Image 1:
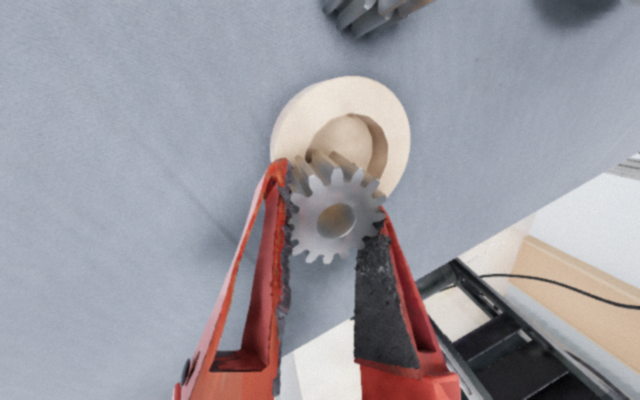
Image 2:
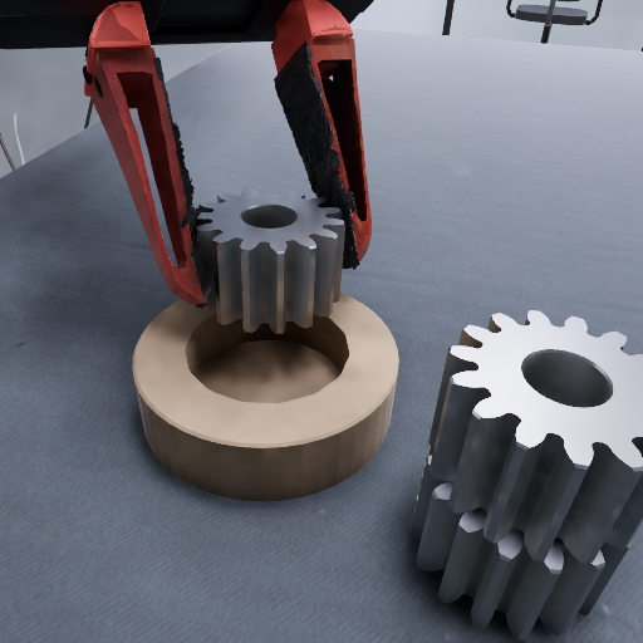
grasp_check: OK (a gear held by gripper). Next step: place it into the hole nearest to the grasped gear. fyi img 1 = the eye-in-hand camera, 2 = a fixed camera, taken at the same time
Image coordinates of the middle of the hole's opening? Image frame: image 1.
[348, 163]

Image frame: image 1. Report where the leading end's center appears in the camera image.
[318, 193]

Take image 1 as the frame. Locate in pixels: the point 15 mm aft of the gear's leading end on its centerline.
[328, 208]

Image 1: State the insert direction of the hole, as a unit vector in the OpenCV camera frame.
[-0.30, -0.45, 0.84]

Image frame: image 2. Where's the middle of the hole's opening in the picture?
[268, 346]

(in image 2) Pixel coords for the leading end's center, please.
[269, 293]

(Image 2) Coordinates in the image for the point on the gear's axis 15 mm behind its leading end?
[269, 248]

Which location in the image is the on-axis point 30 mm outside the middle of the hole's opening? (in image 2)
[266, 250]

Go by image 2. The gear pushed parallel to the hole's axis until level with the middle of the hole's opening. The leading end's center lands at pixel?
[269, 303]

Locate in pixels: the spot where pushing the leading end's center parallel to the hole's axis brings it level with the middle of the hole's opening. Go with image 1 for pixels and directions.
[315, 189]

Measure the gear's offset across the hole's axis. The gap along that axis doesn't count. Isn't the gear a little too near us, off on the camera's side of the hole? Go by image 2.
No

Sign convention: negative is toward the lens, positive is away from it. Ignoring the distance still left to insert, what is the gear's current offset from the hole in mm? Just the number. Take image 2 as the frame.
20.8
